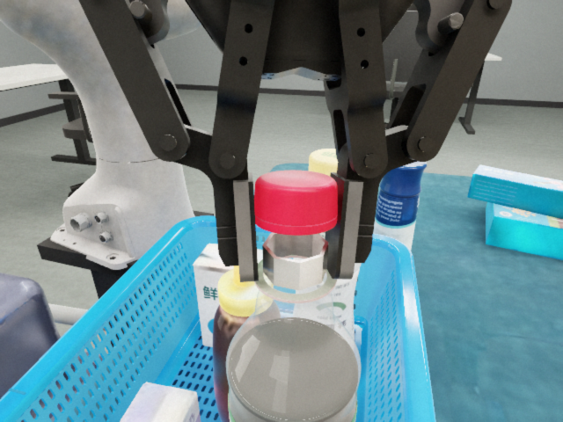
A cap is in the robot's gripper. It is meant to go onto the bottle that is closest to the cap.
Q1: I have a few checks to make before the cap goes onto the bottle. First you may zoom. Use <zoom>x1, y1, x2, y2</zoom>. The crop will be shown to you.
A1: <zoom>240, 150, 360, 270</zoom>
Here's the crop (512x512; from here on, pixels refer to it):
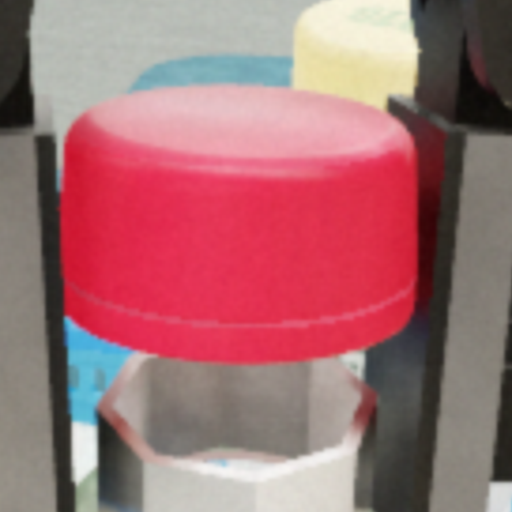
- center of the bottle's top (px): (238, 400)
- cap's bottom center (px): (234, 298)
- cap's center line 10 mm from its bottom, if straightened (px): (236, 192)
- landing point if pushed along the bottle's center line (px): (232, 399)
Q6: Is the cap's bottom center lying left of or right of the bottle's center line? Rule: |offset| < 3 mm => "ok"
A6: ok
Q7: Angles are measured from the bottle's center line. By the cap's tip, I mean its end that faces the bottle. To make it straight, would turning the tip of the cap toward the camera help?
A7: No
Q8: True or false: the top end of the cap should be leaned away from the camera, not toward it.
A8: False
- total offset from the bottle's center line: 1 mm
